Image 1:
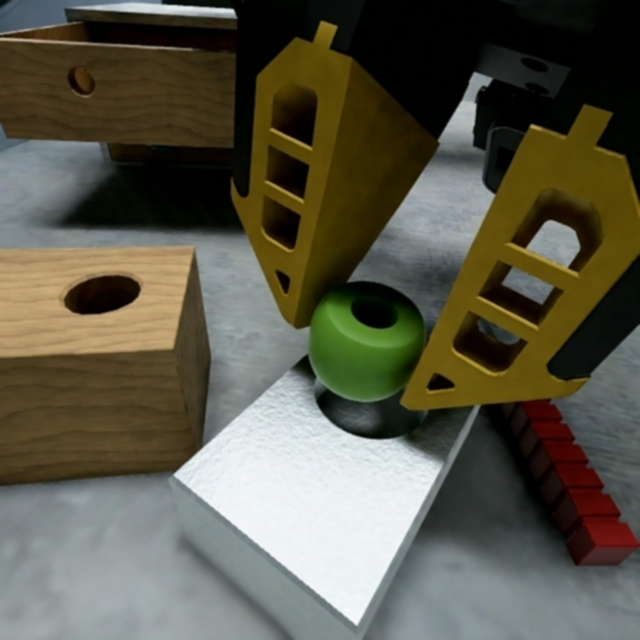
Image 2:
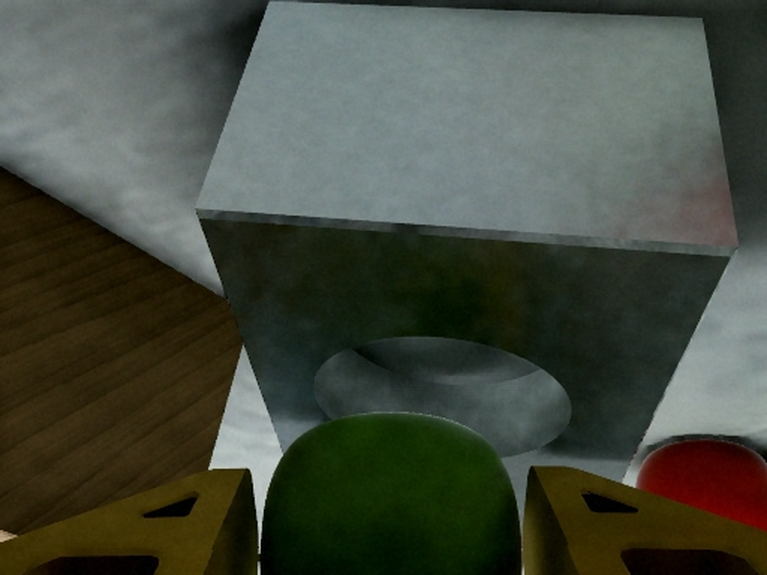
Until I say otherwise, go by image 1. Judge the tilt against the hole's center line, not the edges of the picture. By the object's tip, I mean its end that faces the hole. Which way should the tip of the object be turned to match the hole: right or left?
Right
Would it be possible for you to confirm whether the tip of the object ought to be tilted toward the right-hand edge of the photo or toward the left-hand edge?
It ought to be tilted toward the right-hand edge.
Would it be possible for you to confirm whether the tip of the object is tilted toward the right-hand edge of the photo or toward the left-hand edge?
It is tilted toward the left-hand edge.
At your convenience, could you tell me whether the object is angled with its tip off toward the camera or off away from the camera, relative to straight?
Away
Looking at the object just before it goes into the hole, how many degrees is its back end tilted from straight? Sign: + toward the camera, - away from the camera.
+4°
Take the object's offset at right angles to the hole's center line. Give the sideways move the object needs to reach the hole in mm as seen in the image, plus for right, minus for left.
+5.0 mm
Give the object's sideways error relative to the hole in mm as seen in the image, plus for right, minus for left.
-5.0 mm
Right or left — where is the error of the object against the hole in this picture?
Left
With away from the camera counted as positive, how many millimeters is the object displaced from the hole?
1.7 mm
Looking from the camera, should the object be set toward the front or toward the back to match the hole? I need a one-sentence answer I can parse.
It should be set toward the front.
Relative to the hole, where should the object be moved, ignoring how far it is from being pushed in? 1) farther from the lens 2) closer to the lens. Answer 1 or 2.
2
